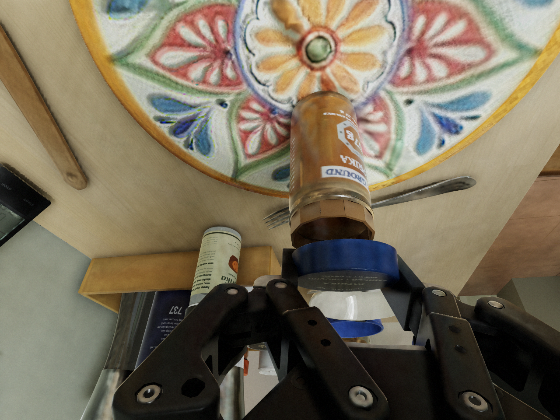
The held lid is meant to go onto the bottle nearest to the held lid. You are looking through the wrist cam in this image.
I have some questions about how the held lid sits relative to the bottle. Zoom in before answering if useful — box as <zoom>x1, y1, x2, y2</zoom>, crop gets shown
<zoom>260, 140, 440, 320</zoom>
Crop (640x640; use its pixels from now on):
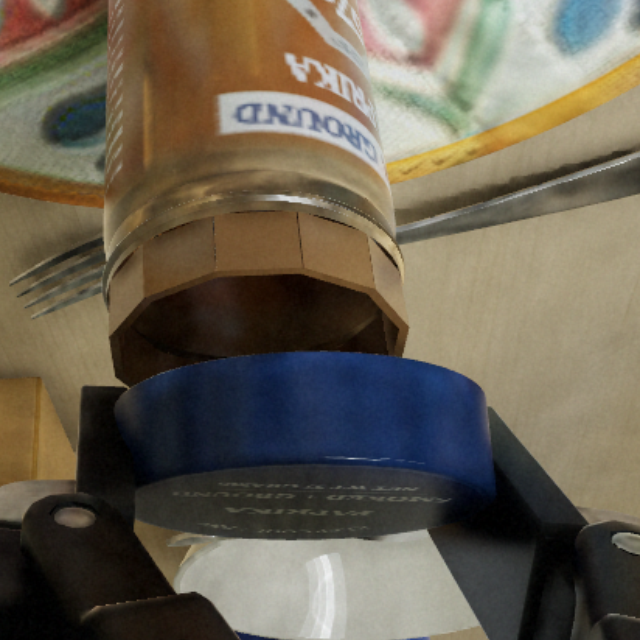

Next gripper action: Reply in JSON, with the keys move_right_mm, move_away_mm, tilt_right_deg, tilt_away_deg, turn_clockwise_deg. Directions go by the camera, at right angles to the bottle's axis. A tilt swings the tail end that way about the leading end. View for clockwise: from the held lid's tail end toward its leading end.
{"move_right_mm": -4.8, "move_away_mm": 3.8, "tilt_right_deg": 2, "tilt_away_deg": -11, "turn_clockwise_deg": 0}
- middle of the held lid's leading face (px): (294, 411)
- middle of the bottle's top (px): (255, 355)
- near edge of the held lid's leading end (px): (291, 350)
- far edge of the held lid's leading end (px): (297, 455)
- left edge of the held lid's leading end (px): (116, 416)
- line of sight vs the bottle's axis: 59.9°
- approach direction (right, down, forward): [0.03, -0.81, 0.58]
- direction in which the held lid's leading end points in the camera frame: [0.03, -0.91, 0.42]
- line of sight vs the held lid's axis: 73.7°
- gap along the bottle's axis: 11.6 mm
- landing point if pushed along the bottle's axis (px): (287, 339)
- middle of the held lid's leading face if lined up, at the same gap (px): (261, 425)
